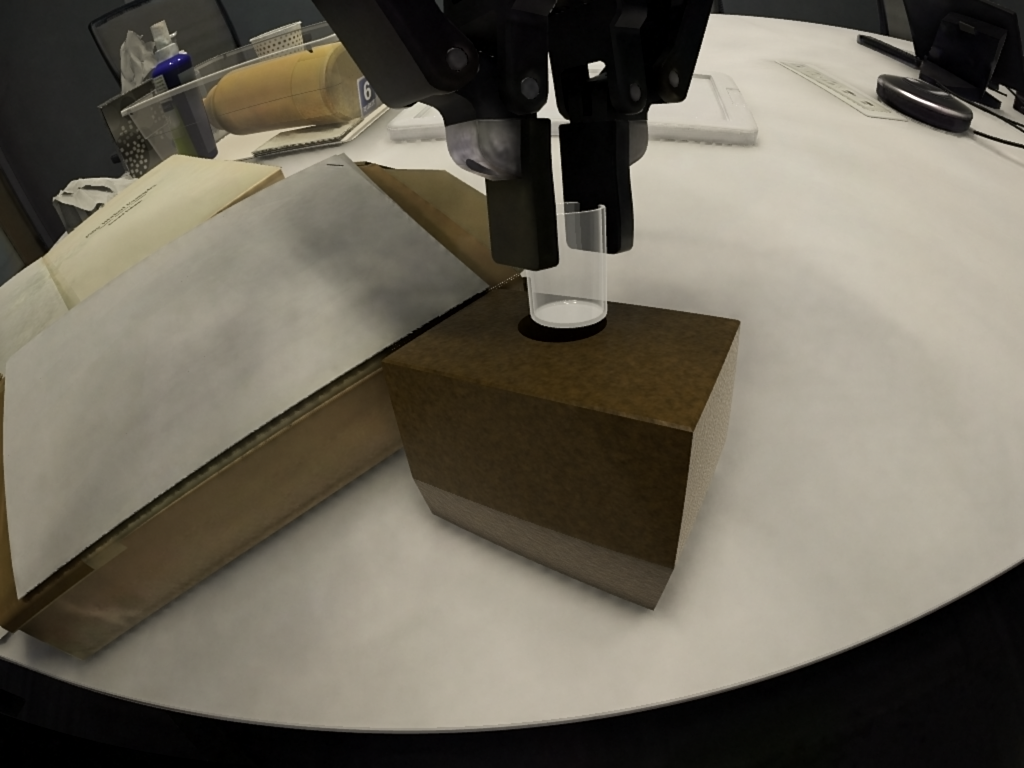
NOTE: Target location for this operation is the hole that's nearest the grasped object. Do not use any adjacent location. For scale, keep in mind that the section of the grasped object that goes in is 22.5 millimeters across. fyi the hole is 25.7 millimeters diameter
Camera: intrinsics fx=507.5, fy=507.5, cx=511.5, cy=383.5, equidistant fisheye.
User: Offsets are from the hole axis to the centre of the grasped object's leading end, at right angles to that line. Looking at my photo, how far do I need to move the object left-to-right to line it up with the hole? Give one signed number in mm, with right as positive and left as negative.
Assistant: -2 mm
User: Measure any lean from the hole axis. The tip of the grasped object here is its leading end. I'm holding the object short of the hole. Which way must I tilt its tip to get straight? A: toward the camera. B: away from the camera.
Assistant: B
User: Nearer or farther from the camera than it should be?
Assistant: farther
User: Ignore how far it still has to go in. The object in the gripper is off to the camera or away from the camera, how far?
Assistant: Away from the camera, 1 mm.
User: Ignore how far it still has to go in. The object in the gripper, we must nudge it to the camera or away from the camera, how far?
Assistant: To the camera, 1 mm.
